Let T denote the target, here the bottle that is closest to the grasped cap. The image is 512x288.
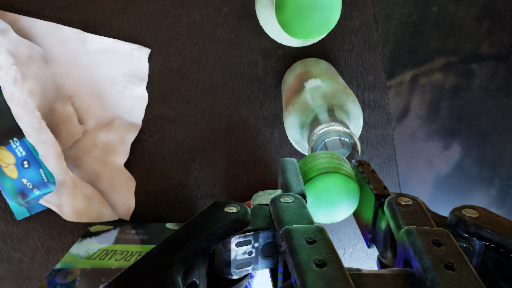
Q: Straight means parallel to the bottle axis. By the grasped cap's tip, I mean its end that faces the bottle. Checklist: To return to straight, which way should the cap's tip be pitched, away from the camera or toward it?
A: The tip should be pitched 6.0° away from the camera.

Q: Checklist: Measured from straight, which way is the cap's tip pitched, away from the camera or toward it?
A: The tip is pitched 6.0° toward the camera.

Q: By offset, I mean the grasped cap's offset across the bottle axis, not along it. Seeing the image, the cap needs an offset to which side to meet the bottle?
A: The right

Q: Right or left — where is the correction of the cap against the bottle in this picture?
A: Right
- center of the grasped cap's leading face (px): [322, 175]
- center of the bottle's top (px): [339, 166]
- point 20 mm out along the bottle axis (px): [347, 187]
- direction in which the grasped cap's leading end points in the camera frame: [0.00, -0.45, 0.89]
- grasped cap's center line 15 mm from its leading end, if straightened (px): [326, 192]
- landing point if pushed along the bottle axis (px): [321, 171]
